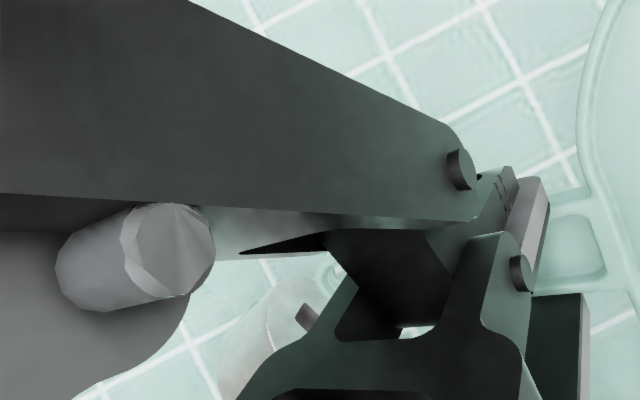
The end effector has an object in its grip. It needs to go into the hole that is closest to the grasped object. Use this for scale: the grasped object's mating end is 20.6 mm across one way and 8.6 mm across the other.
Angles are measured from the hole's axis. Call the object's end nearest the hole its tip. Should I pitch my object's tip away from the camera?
No.
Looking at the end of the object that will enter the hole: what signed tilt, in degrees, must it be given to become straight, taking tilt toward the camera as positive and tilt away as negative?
8°
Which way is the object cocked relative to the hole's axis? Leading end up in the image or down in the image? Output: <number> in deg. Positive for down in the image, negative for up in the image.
-25
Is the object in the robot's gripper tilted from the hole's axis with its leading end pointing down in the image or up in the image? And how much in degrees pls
Up, 25°
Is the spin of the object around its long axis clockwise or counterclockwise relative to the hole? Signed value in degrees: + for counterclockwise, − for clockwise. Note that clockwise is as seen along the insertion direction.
0
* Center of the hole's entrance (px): (322, 332)
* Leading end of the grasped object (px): (322, 281)
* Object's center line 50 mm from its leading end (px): (472, 256)
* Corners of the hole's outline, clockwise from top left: (304, 301), (351, 347), (341, 366), (292, 317)
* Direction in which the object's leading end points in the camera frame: [-0.75, 0.24, 0.61]
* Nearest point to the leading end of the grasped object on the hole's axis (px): (346, 313)
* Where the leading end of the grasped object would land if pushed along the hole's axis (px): (300, 301)
